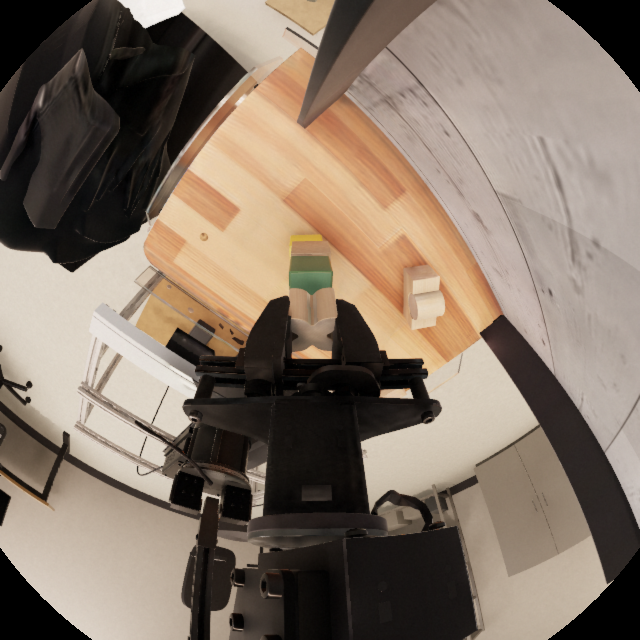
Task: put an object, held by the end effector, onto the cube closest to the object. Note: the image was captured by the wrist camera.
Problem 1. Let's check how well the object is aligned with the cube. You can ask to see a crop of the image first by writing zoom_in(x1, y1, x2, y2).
zoom_in(260, 230, 390, 360)
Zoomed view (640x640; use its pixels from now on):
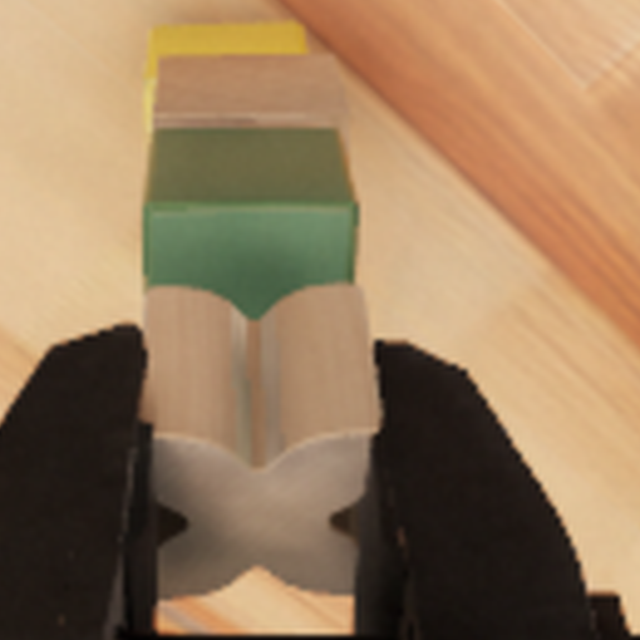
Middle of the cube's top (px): [250, 301]
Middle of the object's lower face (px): [252, 367]
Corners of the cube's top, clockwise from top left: [139, 205], [361, 203], [351, 390], [147, 393]
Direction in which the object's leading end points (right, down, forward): [-0.04, -0.68, 0.73]
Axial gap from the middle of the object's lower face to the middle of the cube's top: 28 mm
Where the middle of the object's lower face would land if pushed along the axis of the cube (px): [246, 254]
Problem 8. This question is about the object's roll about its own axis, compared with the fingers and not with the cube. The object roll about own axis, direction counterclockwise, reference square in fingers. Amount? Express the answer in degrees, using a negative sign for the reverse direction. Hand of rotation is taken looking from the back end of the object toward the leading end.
2
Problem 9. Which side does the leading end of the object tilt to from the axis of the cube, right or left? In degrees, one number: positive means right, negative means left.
1
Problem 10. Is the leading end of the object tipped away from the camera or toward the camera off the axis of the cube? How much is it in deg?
Toward, 8°
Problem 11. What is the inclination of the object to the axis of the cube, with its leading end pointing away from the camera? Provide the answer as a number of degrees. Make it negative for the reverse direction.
-8
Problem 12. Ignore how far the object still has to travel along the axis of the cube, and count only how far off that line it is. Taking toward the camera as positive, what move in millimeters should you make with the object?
-7 mm
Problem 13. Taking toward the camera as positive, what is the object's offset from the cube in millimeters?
7 mm
